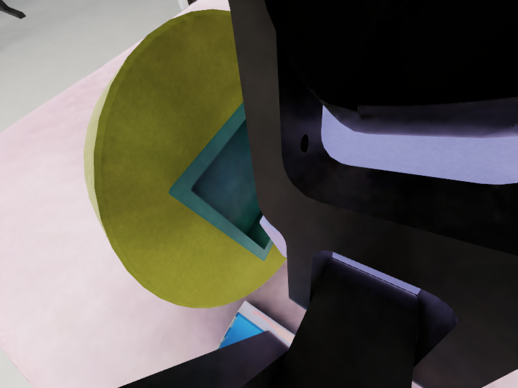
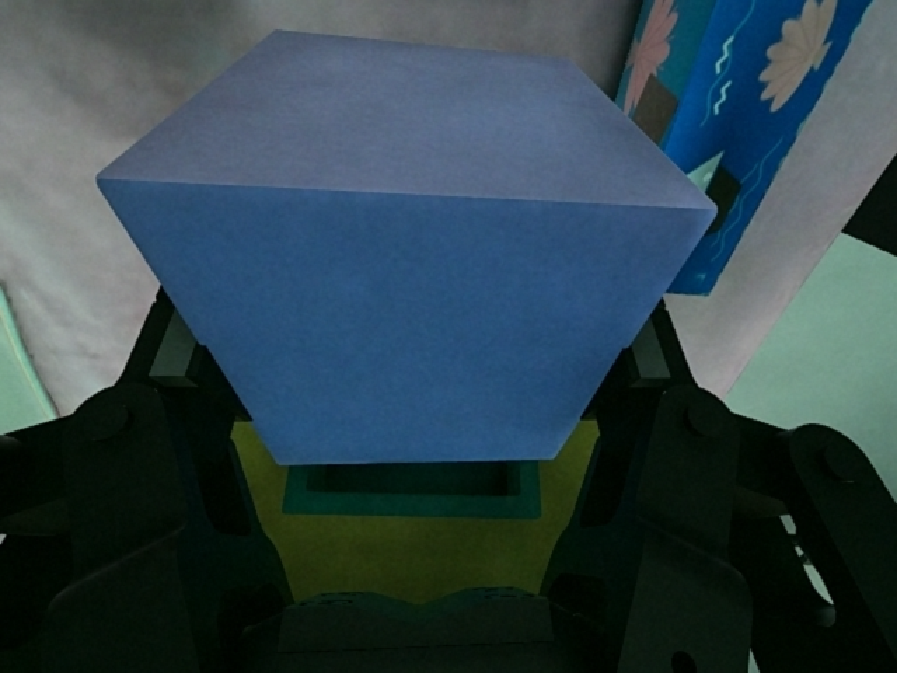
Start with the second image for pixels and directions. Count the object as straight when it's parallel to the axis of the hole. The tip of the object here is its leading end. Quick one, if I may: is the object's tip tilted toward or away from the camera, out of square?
Toward
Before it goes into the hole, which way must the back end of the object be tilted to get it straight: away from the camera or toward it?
The back end must be tilted 18° toward the camera.
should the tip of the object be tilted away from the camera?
yes
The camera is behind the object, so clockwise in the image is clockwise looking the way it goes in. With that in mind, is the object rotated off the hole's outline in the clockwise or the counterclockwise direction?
It's rotated off in the counterclockwise direction.
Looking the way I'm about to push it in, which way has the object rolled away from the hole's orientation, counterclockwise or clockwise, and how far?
Counterclockwise, 3°.
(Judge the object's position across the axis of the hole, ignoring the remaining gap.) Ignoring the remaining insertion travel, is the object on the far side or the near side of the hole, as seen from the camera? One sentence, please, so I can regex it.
It is on the far side.
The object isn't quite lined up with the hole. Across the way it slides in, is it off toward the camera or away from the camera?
away
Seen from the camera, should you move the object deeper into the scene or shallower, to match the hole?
Shallower
